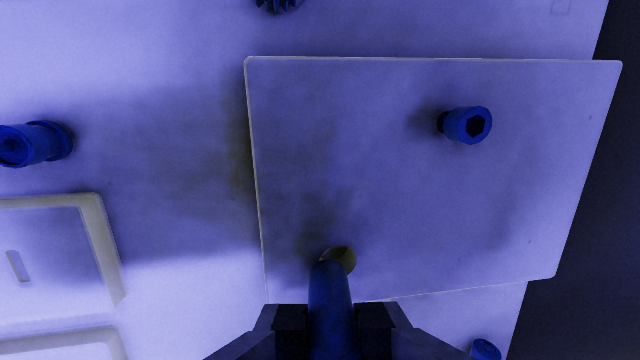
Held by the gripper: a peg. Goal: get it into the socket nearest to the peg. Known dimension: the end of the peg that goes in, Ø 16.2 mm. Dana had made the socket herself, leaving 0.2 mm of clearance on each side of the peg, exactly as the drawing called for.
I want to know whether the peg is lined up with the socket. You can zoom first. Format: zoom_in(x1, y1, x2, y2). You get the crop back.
zoom_in(200, 190, 370, 360)
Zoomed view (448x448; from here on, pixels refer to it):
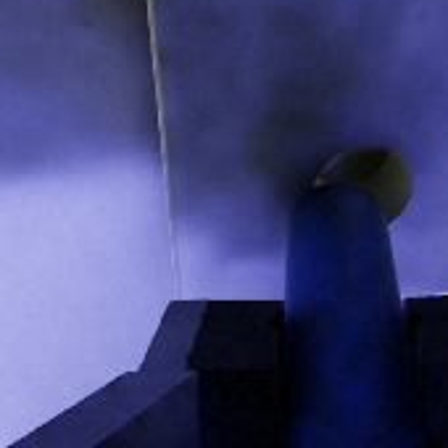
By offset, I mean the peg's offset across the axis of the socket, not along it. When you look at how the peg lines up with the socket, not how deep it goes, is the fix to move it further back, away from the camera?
No
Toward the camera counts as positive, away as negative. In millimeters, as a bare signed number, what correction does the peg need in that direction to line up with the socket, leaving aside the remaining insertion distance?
2.6
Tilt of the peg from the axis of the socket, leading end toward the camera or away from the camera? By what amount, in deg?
away, 3°
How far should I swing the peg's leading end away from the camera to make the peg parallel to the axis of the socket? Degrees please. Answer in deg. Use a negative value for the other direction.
-3
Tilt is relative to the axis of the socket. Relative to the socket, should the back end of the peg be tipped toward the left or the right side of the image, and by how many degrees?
Toward the right side, 8 degrees
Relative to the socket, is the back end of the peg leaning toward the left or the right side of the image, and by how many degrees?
Toward the left side, 8 degrees
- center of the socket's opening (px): [363, 191]
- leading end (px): [337, 222]
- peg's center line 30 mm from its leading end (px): [346, 388]
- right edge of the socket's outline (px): [411, 175]
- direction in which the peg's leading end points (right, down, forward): [0.00, -0.29, 0.96]
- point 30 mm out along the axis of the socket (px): [415, 341]
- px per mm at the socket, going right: 6.0
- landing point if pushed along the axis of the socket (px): [335, 214]
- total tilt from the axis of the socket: 8°
